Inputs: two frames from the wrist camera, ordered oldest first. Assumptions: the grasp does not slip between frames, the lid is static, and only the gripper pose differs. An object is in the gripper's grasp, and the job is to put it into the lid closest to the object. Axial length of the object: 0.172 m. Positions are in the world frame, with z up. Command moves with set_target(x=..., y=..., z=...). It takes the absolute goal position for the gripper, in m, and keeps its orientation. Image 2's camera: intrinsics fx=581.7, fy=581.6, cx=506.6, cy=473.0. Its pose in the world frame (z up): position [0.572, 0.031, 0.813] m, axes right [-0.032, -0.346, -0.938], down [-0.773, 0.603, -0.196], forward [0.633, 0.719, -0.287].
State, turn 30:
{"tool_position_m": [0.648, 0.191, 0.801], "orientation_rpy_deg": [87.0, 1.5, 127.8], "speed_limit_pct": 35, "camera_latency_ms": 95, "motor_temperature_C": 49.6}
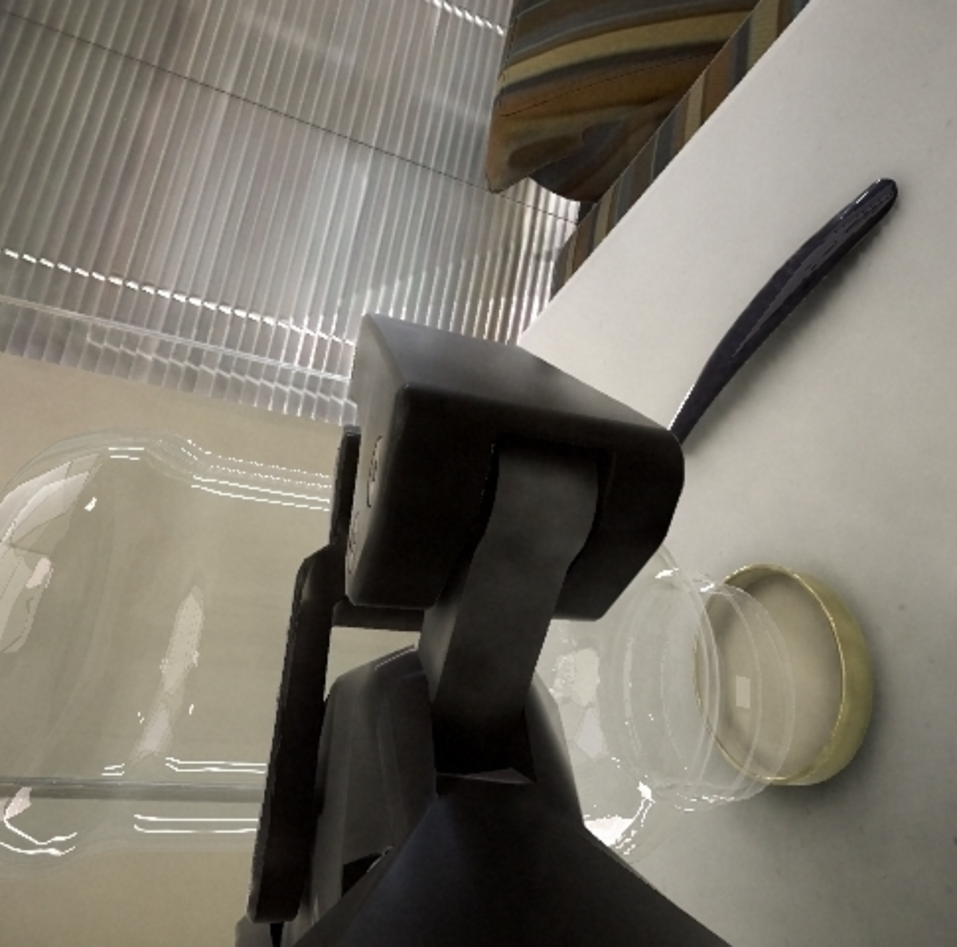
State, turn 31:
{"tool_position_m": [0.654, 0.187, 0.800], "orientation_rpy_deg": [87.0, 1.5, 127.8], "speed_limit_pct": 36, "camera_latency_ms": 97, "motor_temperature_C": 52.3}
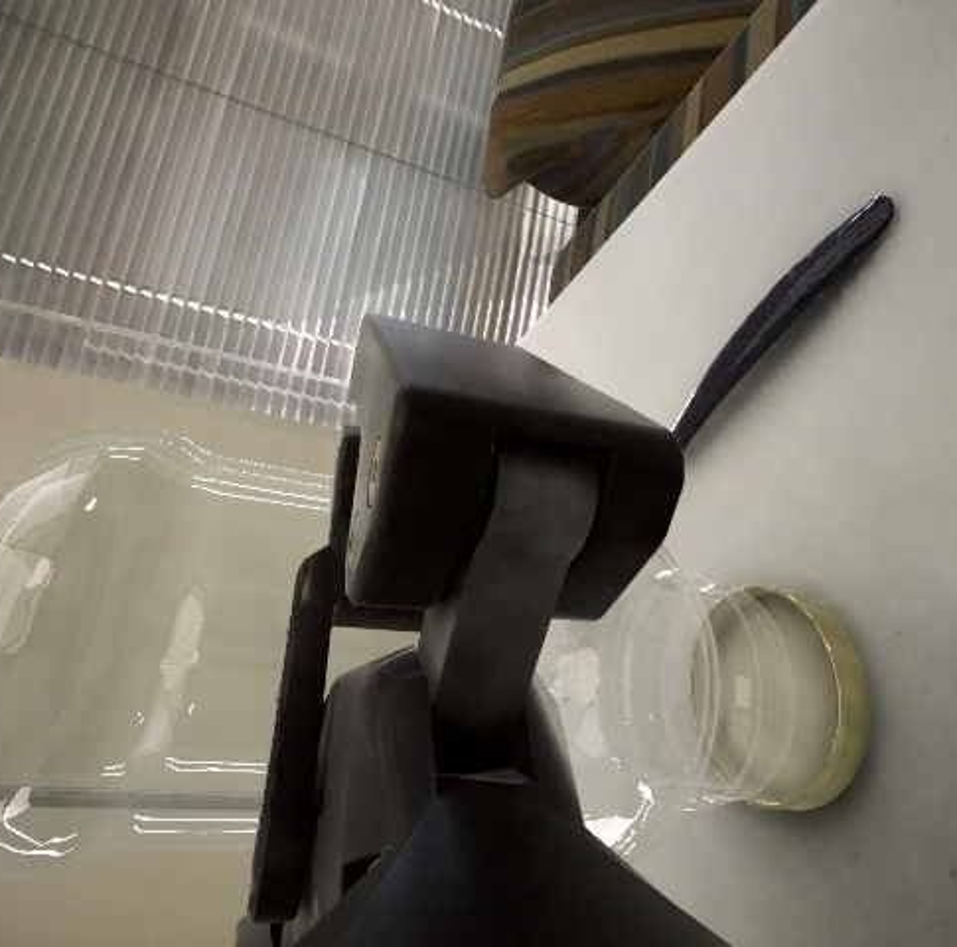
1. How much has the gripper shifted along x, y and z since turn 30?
[0.006, -0.004, -0.001]
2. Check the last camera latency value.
97 ms
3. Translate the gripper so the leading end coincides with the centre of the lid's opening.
set_target(x=0.658, y=0.196, z=0.780)
